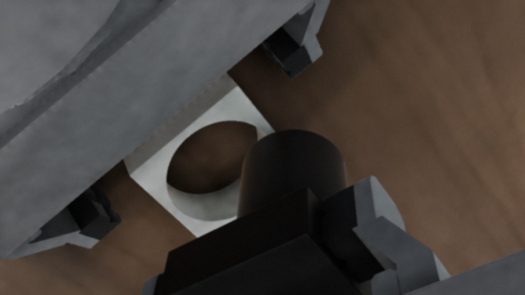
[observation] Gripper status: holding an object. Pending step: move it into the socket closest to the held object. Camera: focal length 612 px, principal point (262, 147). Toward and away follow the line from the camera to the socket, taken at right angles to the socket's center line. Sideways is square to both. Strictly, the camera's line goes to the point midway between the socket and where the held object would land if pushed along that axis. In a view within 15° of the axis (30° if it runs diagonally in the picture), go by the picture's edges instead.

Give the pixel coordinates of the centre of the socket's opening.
(223, 172)

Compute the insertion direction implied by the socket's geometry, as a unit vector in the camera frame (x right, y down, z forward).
[-0.36, -0.46, 0.81]

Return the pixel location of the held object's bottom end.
(293, 170)

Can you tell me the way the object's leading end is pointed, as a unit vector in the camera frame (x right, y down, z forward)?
[0.04, -0.59, 0.80]

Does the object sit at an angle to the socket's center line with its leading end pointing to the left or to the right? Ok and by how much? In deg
right, 24 degrees

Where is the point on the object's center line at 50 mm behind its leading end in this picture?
(293, 280)

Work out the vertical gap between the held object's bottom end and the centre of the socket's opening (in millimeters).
12.6 mm

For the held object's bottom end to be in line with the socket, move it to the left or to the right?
left

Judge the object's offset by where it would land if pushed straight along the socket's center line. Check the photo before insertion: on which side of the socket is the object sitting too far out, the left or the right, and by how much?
The right, 20.6 mm

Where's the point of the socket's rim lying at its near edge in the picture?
(192, 133)

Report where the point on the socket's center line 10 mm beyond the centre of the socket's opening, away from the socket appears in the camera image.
(232, 187)

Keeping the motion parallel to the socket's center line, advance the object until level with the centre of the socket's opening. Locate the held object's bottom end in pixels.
(279, 154)

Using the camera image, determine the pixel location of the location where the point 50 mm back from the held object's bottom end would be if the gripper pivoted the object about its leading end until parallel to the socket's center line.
(365, 257)
